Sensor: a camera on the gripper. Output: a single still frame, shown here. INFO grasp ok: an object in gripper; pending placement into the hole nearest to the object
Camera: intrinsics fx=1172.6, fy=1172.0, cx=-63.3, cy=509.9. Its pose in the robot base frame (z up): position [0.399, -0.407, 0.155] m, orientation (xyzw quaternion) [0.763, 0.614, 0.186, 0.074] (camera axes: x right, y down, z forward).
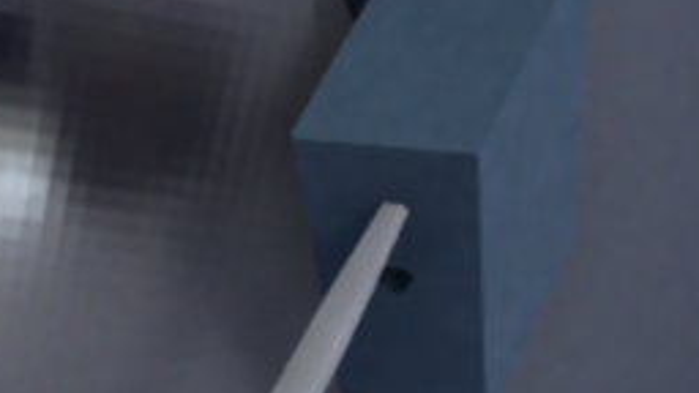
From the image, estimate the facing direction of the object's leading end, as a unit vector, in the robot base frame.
[-0.52, 0.71, -0.47]
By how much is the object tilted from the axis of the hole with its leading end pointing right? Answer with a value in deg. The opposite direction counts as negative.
0
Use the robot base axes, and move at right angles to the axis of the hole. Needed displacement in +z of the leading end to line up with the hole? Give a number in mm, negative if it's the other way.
-11
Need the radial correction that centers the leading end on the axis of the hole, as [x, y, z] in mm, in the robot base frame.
[14.6, 3.8, -10.5]
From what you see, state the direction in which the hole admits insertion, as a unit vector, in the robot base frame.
[-0.53, 0.71, -0.47]
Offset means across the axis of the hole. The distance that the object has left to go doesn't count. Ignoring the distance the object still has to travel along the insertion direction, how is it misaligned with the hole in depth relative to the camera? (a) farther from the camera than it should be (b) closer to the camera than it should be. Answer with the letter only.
b
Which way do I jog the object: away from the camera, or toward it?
away
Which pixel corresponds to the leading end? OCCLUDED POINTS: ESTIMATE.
(392, 211)
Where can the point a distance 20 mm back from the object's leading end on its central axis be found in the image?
(326, 339)
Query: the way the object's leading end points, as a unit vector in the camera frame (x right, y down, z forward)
[0.50, -0.80, 0.32]
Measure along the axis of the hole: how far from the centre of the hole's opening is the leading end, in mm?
5 mm
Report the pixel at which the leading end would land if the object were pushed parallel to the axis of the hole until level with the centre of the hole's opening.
(408, 181)
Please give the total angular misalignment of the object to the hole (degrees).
0 deg
